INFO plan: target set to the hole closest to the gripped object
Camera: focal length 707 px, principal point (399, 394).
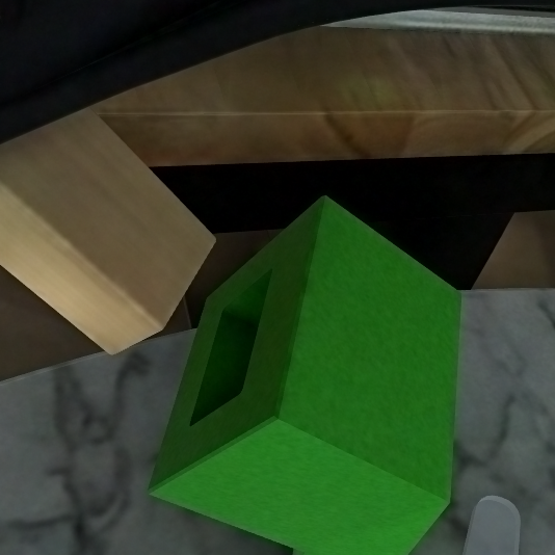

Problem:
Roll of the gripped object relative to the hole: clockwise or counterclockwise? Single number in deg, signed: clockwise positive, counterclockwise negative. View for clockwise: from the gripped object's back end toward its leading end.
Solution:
-1
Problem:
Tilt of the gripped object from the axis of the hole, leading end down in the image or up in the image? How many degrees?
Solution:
down, 15°
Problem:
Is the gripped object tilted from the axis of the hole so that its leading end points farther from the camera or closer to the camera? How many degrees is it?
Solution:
farther, 2°
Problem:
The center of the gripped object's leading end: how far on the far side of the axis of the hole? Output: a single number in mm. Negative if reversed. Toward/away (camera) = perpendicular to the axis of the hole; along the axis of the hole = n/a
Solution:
-3
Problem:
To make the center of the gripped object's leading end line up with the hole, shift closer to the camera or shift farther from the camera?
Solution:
farther
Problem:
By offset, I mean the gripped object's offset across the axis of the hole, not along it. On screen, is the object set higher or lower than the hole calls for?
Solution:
higher
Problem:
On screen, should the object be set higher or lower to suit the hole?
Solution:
lower
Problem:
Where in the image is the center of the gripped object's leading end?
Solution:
(166, 296)
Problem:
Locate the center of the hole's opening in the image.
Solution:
(231, 346)
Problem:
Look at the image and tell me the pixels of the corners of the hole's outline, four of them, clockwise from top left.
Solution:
(223, 308), (273, 266), (241, 392), (188, 427)
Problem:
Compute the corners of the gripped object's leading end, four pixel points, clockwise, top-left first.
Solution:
(169, 267), (219, 238), (163, 331), (110, 357)
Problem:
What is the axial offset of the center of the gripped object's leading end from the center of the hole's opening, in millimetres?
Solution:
16 mm
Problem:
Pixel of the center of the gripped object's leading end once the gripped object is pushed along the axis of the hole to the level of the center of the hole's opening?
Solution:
(242, 337)
